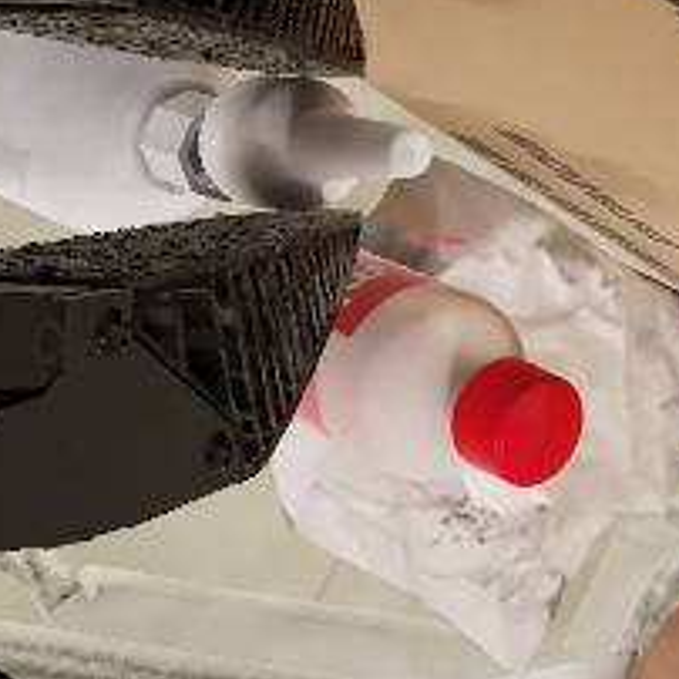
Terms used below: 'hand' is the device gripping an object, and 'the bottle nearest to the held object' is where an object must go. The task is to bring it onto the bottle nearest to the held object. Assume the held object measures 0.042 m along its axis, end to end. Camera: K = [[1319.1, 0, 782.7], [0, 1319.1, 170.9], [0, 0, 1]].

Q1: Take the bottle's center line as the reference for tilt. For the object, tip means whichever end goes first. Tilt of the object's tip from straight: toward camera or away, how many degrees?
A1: Away, 8°

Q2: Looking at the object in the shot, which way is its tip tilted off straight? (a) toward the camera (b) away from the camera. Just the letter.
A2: b

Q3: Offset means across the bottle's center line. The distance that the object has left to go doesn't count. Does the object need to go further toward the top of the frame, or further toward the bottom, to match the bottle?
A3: Further toward the bottom

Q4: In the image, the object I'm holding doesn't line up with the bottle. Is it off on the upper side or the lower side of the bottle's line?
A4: upper

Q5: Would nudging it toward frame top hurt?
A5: Yes

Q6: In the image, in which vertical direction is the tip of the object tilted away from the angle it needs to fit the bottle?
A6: Down

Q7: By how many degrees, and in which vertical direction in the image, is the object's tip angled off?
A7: 6° down

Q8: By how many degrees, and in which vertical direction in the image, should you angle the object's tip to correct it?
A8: 6° up

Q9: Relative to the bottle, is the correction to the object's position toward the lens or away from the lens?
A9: Toward the lens

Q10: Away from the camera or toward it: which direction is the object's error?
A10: Away from the camera.

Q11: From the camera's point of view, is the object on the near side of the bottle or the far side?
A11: The far side.
